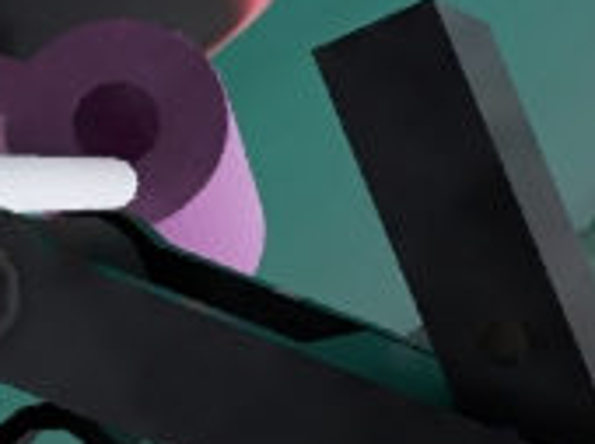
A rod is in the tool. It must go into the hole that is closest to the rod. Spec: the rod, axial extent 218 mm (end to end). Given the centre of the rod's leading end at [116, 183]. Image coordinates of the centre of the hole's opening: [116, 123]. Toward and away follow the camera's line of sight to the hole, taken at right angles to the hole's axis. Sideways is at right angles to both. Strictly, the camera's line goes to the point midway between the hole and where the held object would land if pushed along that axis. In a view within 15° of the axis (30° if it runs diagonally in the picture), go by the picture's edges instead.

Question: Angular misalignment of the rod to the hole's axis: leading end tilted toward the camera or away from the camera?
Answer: away
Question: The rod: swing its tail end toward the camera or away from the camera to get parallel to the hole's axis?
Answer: away
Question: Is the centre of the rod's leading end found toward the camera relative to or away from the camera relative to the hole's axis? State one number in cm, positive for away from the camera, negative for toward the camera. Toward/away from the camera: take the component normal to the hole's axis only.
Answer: -0.6
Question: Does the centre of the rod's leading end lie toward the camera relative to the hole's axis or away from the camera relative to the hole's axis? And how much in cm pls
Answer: toward, 0.6 cm
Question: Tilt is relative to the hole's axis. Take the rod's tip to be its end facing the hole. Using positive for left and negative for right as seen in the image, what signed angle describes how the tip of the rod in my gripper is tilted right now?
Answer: -16.2°
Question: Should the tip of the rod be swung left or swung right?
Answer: It should be swung left.
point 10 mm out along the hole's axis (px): [101, 91]
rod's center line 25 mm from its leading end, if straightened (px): [73, 102]
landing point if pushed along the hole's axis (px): [118, 188]
